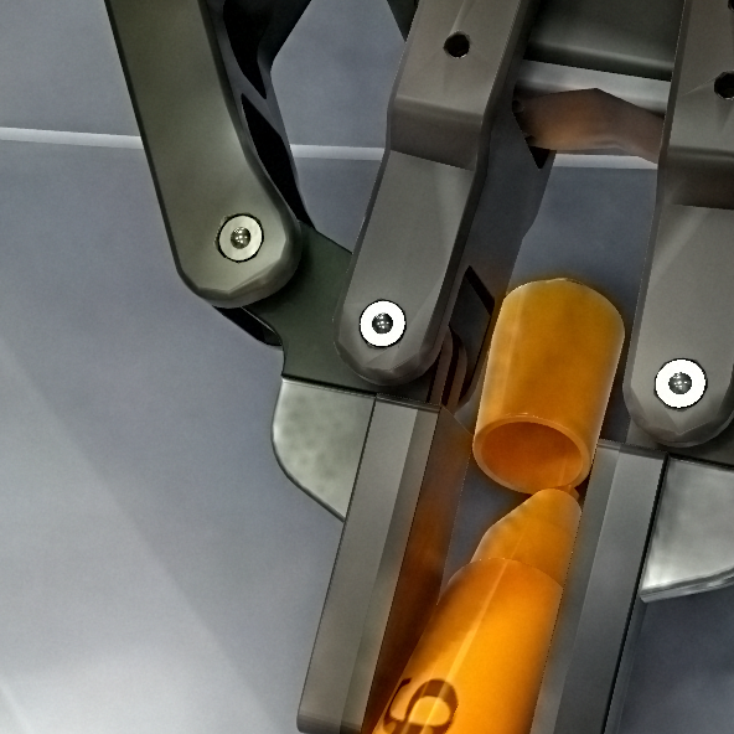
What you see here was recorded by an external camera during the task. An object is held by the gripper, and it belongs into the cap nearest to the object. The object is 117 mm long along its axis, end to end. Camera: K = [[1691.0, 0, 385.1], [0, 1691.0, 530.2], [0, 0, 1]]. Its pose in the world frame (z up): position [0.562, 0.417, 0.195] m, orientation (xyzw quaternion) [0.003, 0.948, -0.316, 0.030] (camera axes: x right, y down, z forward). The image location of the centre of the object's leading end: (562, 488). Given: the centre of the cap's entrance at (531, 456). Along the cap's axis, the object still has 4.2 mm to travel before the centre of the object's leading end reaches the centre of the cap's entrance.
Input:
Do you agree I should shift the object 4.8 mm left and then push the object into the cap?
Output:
Not yet. Tilt the object's tail end 8° right and 12° farther from the camera, pivoting on its leading end. Then make that move, and slide it straight in.
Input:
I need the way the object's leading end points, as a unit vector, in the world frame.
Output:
[-0.30, -0.92, -0.25]
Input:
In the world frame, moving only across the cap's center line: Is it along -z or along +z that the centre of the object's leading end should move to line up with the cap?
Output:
+z
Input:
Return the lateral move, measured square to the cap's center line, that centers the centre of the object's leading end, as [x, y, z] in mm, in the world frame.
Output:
[4.7, -1.0, 0.7]
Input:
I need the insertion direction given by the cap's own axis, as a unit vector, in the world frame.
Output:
[-0.20, -0.98, -0.03]
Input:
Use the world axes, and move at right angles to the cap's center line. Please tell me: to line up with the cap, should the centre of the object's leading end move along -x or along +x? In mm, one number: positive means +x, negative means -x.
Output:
4.7
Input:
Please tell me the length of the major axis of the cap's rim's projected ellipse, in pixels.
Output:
103 px
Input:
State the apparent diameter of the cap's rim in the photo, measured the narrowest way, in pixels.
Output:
66 px
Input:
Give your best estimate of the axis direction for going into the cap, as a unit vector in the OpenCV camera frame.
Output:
[0.22, -0.77, 0.60]
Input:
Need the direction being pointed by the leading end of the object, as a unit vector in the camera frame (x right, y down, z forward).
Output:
[0.33, -0.59, 0.73]
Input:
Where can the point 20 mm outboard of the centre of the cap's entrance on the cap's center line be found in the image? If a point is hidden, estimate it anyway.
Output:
(505, 575)
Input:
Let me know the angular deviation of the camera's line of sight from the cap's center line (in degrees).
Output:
50°
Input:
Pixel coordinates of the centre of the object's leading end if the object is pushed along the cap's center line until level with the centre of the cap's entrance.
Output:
(566, 465)
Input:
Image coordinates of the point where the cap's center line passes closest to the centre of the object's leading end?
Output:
(526, 480)
